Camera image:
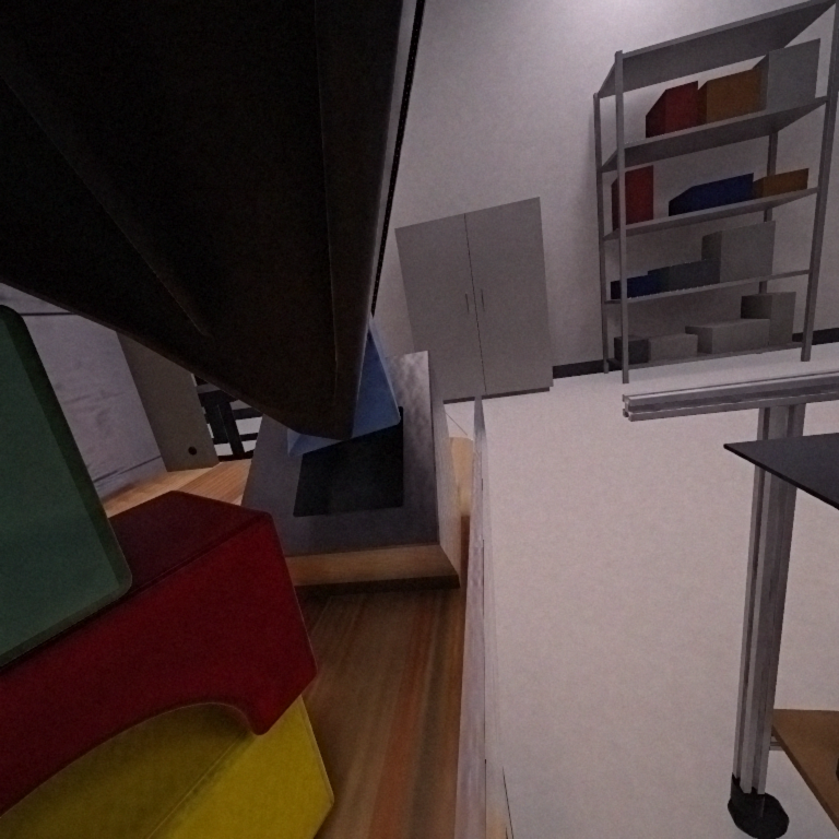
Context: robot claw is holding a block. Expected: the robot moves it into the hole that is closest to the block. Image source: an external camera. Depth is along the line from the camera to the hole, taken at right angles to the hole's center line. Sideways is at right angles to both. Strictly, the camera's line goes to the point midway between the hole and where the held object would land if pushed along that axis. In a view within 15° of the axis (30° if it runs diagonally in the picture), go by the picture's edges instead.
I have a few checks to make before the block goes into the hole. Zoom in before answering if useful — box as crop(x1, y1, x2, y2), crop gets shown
crop(170, 330, 430, 590)
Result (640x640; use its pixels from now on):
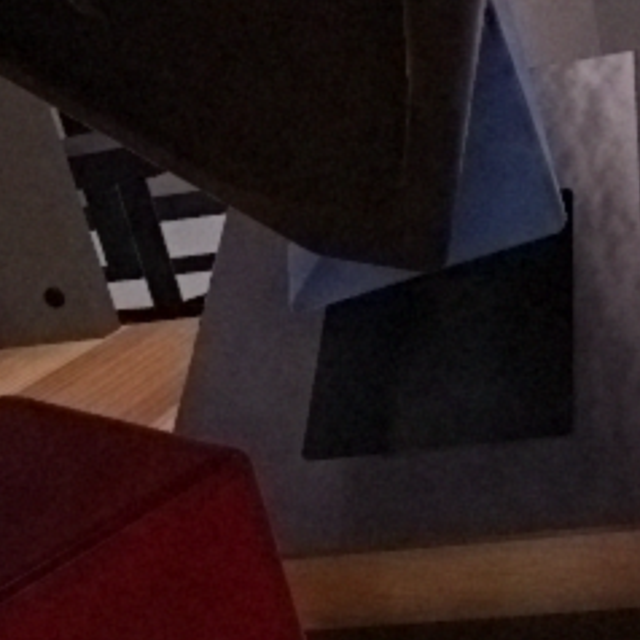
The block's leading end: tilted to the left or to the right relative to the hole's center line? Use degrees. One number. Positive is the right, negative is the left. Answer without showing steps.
-2
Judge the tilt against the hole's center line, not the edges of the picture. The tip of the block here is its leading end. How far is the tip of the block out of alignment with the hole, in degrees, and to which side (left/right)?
2 degrees, left
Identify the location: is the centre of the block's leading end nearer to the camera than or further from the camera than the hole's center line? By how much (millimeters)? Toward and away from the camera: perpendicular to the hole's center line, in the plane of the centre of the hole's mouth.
Further, 9 mm
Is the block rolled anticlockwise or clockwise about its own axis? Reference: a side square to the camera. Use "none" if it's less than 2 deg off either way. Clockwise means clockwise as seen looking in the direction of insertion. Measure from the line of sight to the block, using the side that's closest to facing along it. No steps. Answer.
Clockwise
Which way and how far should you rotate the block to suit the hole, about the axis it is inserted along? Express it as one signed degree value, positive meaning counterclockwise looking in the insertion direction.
-12°
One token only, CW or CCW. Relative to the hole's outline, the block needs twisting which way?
CW
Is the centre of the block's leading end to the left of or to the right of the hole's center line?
Right
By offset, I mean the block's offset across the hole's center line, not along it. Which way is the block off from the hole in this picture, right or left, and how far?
Right, 7 mm
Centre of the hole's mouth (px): [444, 316]
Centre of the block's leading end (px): [417, 165]
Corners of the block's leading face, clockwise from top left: [290, 110], [521, 38], [571, 232], [293, 318]
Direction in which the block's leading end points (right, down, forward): [0.19, 0.58, 0.79]
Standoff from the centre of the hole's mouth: 13 mm
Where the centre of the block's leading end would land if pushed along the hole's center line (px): [460, 231]
